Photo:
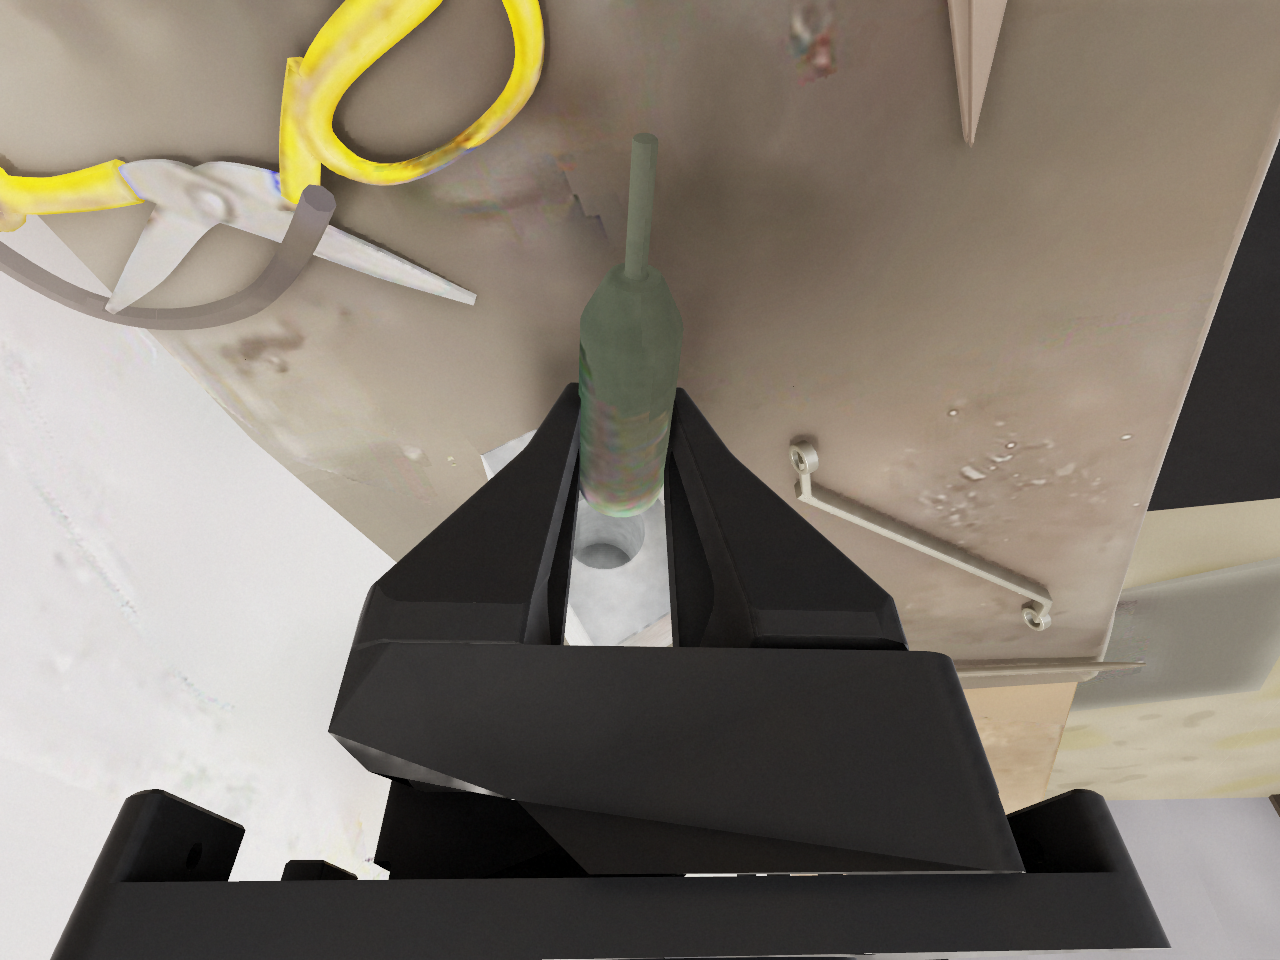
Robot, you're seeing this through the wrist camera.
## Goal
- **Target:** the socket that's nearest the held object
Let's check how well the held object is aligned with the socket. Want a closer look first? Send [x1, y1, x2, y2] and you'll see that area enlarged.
[420, 180, 860, 620]
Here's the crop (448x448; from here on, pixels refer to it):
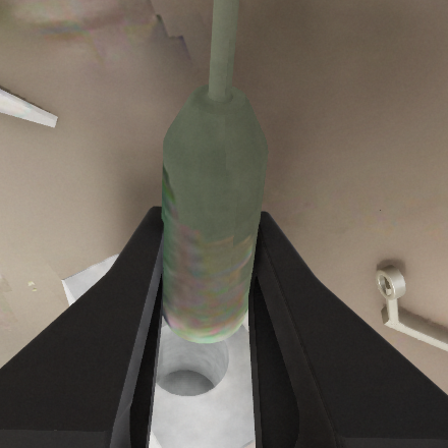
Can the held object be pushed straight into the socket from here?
Not yet. Tilt the held object's rear end 13° nearer to the camera, pivoting on its leading end. Move the held object 3.2 mm to the left and 1.6 mm nearer to the camera. Then push it straight in.
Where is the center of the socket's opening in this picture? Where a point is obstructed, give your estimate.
(187, 356)
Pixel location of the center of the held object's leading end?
(203, 312)
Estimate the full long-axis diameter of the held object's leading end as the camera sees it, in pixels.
83
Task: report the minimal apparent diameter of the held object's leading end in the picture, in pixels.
64
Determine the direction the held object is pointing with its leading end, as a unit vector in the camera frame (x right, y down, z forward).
[-0.07, 0.65, 0.76]
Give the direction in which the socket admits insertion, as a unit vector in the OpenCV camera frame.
[-0.08, 0.46, 0.88]
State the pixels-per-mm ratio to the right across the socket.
3.5
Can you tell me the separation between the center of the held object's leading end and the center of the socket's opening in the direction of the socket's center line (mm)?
25.4
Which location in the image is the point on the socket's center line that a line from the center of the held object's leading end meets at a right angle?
(190, 317)
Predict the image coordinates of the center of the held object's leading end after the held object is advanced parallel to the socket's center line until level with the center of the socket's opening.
(199, 352)
